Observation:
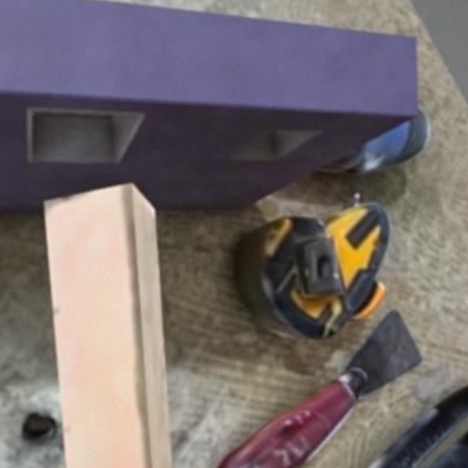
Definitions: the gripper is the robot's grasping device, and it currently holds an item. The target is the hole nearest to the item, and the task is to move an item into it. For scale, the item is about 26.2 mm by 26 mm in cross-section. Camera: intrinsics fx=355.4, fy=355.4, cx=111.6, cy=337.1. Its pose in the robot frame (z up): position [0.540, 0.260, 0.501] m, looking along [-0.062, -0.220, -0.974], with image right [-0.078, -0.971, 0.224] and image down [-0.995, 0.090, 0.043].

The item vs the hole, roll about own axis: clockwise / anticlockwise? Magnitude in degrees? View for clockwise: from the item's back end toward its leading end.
anticlockwise, 32°
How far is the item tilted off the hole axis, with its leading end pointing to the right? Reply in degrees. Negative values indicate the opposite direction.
0
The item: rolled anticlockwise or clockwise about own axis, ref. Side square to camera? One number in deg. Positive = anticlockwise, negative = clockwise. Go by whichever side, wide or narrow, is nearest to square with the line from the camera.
20
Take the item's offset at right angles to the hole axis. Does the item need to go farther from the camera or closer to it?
Farther from the camera, by 10 mm.
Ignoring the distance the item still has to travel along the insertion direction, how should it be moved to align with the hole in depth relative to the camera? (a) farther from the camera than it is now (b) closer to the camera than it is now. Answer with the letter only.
a
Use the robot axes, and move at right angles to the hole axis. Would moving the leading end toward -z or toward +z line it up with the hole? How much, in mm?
-z, 11 mm
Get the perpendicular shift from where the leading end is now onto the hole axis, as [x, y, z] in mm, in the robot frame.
[0.0, 3.5, -10.9]
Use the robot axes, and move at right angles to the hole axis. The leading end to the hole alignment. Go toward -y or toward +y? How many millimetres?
+y, 3 mm
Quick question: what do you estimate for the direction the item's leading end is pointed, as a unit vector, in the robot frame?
[1.00, 0.00, 0.00]
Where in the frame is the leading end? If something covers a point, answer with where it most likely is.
[103, 205]
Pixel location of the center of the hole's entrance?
[80, 140]
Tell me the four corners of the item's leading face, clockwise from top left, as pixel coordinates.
[44, 201], [131, 183], [154, 209], [82, 222]
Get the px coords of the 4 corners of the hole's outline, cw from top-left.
[32, 110], [139, 115], [115, 162], [31, 160]
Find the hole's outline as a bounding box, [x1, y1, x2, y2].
[31, 110, 139, 162]
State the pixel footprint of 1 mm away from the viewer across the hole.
1.5
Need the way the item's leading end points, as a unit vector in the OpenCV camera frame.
[-0.08, -1.00, -0.06]
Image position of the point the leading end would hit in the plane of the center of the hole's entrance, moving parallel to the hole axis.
[96, 122]
